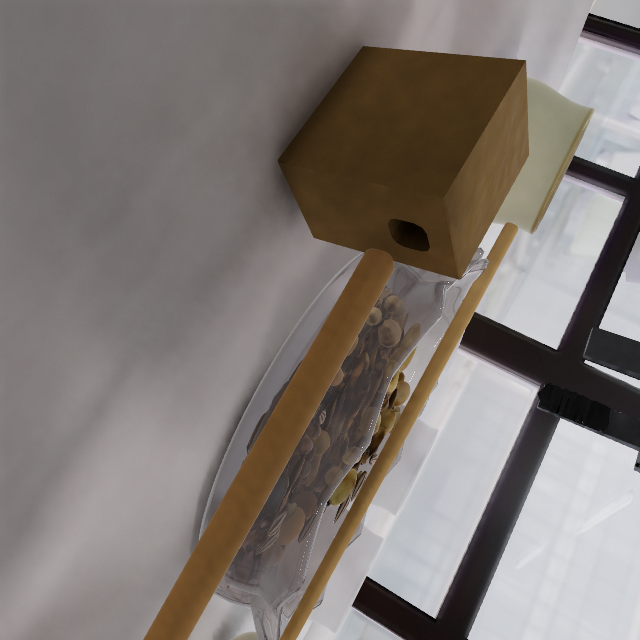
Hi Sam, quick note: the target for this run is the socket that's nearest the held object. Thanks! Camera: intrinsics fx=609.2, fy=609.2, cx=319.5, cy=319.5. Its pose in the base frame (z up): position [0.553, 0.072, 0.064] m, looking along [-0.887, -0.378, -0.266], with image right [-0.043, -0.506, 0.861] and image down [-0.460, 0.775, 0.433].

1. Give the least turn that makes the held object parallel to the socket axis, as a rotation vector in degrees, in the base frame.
[-2, 0, -2]
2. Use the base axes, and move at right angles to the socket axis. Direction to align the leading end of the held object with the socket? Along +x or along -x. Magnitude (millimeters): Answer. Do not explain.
+x, 1 mm
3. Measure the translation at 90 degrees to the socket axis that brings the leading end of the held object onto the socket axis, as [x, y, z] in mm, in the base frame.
[1.3, 0.1, 3.1]
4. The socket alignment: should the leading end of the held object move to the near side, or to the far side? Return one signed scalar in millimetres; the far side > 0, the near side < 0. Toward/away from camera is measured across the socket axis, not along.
-2
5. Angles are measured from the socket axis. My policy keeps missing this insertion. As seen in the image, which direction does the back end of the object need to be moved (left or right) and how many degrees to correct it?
Left, 2 degrees
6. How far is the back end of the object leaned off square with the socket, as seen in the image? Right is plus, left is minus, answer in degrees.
2°
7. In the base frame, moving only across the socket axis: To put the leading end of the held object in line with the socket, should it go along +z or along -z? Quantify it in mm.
+z, 3 mm
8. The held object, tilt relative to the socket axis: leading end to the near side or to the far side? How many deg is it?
Near side, 2 degrees
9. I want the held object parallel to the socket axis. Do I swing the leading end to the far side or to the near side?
Far side
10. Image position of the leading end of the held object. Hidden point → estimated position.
[382, 256]
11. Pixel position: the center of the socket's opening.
[408, 235]
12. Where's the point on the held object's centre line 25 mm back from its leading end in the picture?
[331, 346]
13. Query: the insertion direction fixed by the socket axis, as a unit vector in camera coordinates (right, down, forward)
[0.50, -0.79, 0.34]
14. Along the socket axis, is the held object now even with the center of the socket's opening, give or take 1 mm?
No
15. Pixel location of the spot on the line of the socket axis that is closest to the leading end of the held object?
[394, 259]
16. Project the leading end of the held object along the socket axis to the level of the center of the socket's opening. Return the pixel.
[396, 233]
